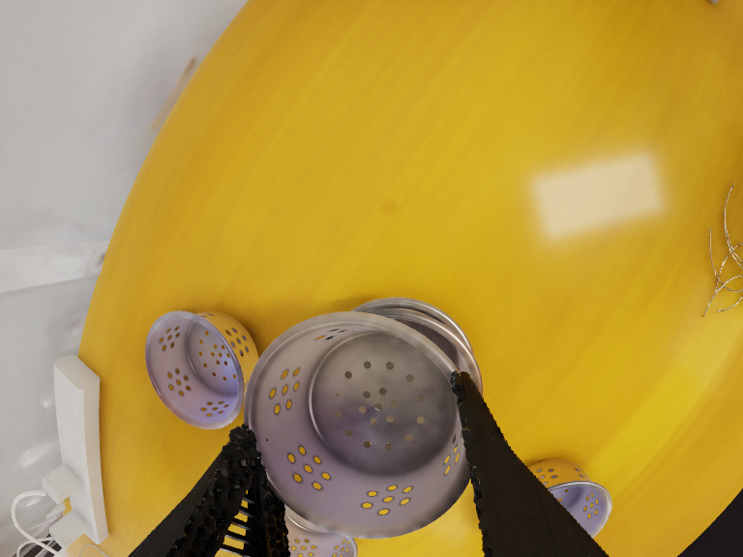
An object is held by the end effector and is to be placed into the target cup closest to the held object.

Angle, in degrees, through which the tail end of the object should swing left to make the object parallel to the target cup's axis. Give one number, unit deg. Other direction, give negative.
-8

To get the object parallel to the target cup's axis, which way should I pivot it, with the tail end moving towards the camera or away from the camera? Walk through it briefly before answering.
Leading end at [378, 406]
30 mm back along its center line: [355, 431]
If it were straight, that would be at [364, 450]
The difference has a component of 13.9 px towards the camera
At about 2.56 px/mm, that's 13.9 / 2.56 = 5.4 mm
Its tail end leans asin(5.4 / 30) = 10° that way, so its leading end points away from the camera
So: away

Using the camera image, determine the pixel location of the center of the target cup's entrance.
[391, 398]

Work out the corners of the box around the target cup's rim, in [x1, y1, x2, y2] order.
[311, 318, 475, 463]

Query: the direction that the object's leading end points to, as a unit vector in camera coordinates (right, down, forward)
[0.26, 0.08, 0.96]

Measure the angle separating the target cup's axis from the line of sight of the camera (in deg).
27 degrees

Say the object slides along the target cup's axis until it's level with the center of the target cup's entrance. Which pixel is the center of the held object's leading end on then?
[381, 396]
